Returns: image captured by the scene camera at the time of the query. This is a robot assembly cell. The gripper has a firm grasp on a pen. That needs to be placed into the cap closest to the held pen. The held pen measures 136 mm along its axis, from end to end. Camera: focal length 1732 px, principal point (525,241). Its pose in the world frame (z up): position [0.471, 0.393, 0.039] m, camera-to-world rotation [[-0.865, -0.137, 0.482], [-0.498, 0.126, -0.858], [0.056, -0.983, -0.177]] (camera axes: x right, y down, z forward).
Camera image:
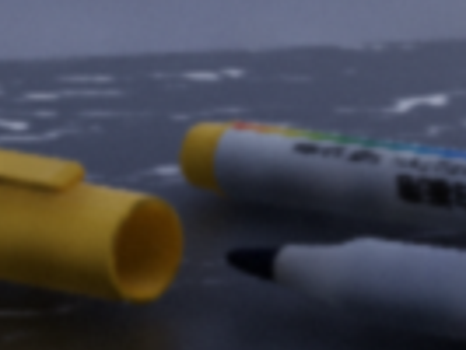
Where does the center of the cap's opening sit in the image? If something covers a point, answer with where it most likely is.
(147,251)

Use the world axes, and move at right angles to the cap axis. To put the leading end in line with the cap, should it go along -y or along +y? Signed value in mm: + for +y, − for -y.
10

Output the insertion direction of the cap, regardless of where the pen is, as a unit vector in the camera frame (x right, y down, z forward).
[-0.86, -0.14, 0.48]

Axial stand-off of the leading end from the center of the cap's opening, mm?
2 mm

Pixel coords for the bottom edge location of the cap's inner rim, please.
(138,297)

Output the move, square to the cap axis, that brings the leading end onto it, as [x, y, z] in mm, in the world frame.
[0.0, 9.9, 1.7]

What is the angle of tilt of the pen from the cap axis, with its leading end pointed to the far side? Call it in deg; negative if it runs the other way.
0

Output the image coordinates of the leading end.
(227,257)

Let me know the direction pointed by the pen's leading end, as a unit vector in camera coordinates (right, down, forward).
[-0.87, -0.12, 0.48]

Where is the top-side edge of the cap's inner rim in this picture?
(156,204)

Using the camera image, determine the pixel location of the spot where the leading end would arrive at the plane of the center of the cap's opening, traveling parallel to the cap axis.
(212,254)

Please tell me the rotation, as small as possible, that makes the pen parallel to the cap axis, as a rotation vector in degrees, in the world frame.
[0, -1, 0]

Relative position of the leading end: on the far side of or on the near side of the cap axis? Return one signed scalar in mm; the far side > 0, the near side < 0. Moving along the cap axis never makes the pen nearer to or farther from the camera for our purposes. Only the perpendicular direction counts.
10

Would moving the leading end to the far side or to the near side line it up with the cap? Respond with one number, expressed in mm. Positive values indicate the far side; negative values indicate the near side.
-10
